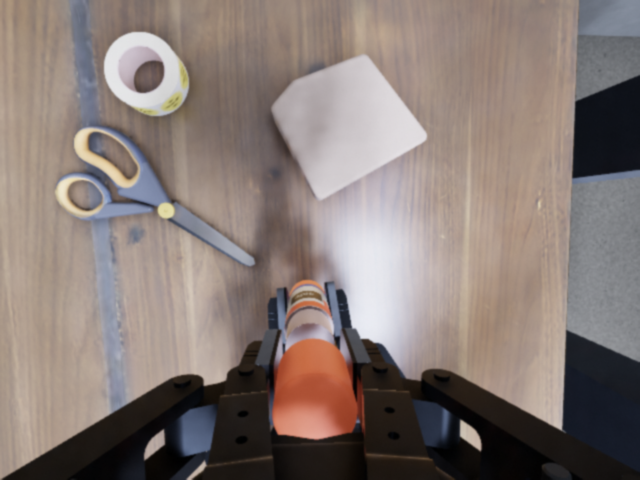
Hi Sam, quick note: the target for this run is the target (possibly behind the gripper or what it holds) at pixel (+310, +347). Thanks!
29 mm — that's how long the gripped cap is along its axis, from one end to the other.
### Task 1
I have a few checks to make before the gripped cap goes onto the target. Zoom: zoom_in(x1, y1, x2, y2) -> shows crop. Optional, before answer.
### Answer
zoom_in(230, 290, 400, 460)
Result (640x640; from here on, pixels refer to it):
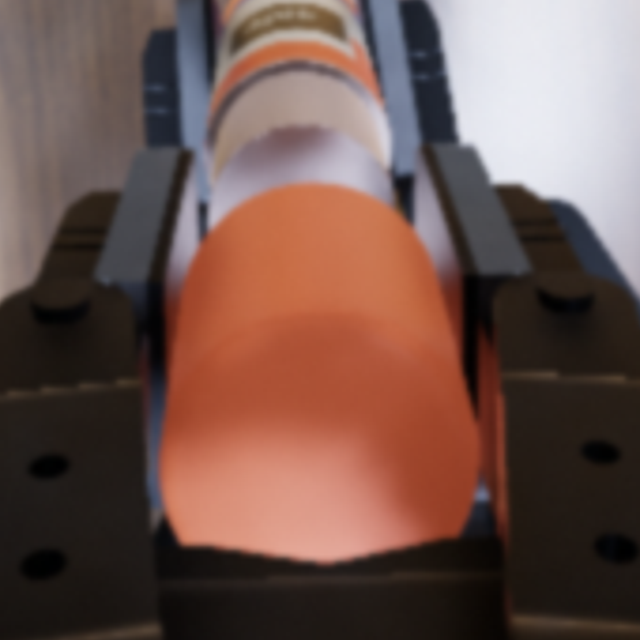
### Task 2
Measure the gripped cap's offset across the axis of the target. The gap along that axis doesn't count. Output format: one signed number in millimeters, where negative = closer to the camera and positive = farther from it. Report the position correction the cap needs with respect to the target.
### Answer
1.7
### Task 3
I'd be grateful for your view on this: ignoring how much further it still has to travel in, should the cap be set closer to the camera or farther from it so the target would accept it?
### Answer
farther
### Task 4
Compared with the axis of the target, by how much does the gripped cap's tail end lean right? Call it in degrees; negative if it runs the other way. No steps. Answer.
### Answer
0
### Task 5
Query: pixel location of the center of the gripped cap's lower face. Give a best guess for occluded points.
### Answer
[311, 307]
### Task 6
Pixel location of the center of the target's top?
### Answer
[302, 216]
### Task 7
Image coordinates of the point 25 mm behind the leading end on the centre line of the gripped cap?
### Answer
[319, 445]
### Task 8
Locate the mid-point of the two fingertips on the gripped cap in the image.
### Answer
[307, 248]
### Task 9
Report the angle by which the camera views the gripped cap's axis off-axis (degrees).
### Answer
26 degrees
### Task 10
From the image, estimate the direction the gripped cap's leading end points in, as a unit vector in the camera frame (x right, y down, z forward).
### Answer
[-0.05, -0.08, 1.00]
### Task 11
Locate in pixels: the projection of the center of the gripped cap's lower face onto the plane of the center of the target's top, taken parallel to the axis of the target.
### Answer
[304, 203]
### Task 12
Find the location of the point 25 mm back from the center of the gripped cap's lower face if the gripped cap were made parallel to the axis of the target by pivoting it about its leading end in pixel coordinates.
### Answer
[319, 444]
